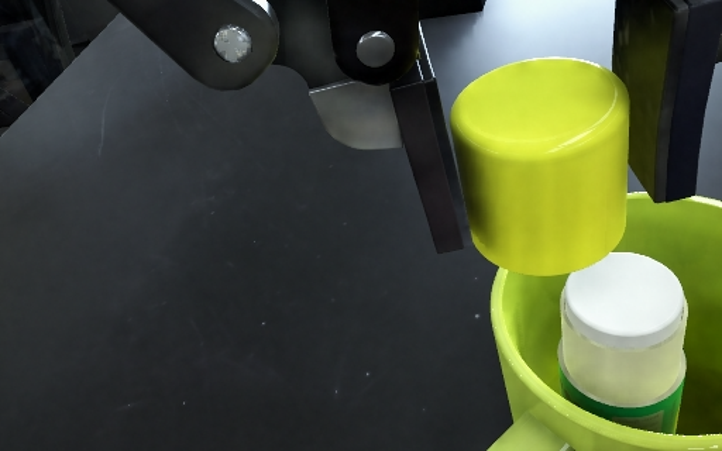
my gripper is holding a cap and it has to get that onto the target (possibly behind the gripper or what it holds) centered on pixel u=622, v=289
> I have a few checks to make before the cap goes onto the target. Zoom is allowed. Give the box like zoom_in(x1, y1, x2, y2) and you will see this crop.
zoom_in(322, 20, 722, 420)
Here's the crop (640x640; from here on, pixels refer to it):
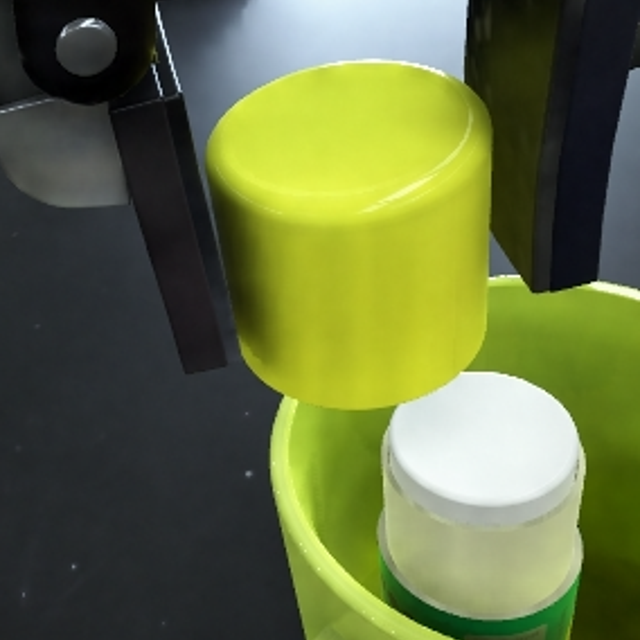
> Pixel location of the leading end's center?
(356, 320)
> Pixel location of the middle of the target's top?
(480, 431)
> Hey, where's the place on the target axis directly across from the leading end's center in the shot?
(484, 305)
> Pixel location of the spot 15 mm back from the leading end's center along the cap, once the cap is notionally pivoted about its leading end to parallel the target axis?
(349, 229)
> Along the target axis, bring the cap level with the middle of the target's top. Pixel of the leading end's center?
(366, 441)
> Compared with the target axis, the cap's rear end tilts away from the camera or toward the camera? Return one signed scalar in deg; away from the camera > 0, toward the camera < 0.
-0.8
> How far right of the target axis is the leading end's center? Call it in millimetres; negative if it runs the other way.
-15.3
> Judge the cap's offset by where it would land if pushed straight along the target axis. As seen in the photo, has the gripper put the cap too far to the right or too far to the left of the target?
It has put it too far to the left.
